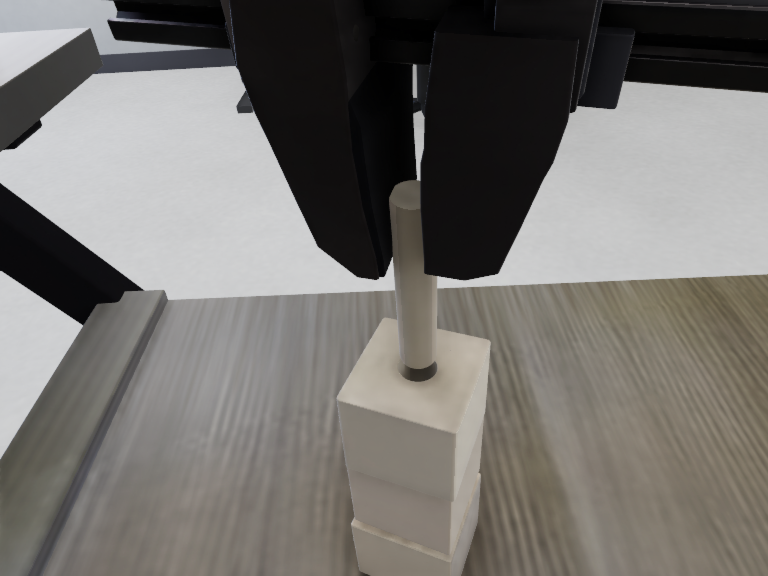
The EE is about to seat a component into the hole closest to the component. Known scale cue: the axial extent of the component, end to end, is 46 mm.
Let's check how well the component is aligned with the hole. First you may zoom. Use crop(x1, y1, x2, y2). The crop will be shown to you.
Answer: crop(330, 190, 540, 400)
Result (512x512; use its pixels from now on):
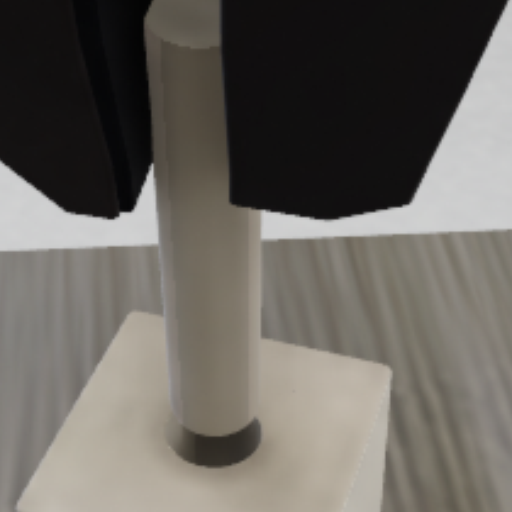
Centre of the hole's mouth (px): [213, 430]
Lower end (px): [215, 401]
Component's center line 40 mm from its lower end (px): [204, 79]
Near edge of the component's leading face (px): [216, 438]
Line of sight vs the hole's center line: 44.6 degrees
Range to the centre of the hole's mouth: 13.6 cm
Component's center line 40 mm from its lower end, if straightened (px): [205, 31]
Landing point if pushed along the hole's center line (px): [216, 433]
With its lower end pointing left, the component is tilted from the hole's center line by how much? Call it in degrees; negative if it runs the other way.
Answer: -0.2
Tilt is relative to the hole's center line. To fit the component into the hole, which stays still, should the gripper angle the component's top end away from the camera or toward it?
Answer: Angle the top end 9.2 degrees away from the camera.
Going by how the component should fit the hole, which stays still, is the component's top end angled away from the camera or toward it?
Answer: The top end is angled 9.2 degrees toward the camera.
